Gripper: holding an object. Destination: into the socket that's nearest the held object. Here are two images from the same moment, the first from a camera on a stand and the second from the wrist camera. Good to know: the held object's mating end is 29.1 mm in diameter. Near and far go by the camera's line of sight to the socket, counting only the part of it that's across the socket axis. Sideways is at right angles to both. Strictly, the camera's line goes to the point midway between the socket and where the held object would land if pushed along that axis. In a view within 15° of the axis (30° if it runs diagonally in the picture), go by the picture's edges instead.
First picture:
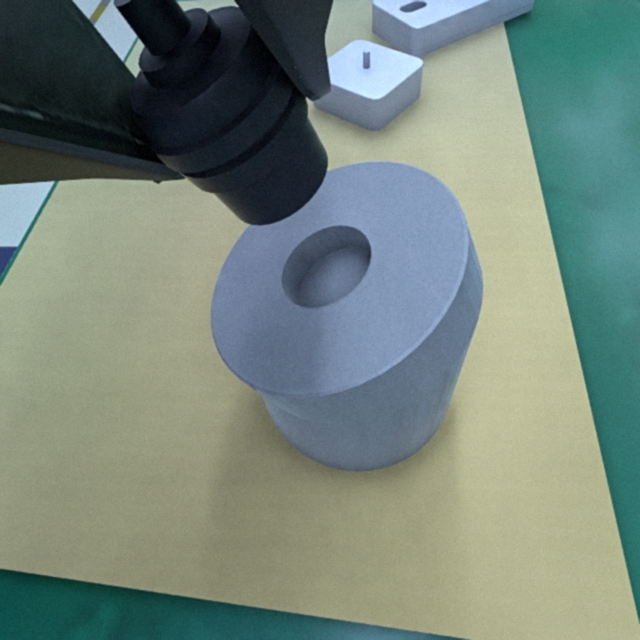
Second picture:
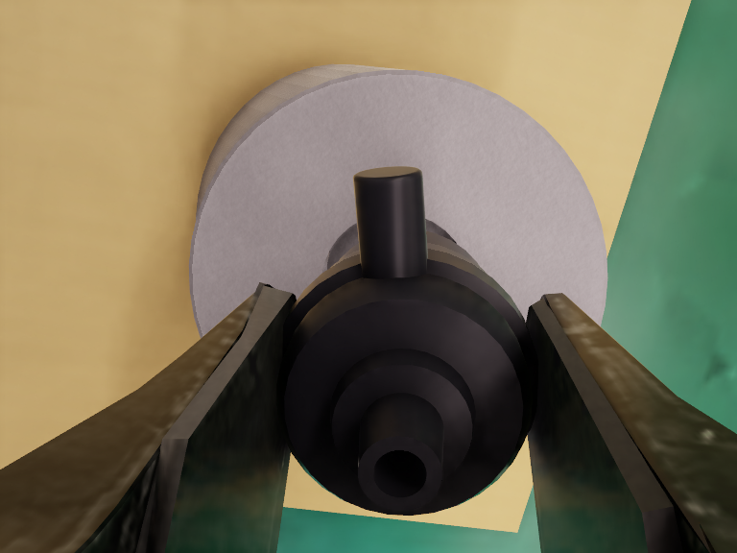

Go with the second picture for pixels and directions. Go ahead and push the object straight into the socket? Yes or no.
No. Swing the object's back end 4° up in the image, pivoting on its leading end. Move the object 2.6 mm left and 3.6 mm down in the image. Then push it straight in.

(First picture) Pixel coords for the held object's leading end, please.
(278, 179)

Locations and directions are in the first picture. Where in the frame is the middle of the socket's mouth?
(324, 264)

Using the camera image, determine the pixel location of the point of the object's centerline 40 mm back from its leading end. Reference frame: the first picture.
(173, 40)

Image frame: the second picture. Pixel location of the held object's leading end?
(406, 313)

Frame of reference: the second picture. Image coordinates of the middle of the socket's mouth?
(395, 285)

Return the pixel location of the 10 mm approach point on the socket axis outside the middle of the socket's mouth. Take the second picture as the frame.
(394, 298)

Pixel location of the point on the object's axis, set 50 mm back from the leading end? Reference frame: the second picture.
(399, 472)

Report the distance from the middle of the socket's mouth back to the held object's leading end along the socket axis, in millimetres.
31.9 mm

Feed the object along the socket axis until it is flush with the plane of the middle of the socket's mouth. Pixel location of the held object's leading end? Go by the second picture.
(408, 268)

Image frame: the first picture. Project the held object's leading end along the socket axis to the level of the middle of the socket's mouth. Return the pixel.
(330, 252)

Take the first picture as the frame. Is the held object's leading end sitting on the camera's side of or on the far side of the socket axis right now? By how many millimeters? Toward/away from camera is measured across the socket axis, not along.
Far side, 2.7 mm

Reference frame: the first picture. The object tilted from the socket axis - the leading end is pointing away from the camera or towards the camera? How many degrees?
Away, 3°

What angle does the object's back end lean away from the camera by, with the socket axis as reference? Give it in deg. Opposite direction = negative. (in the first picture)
-3
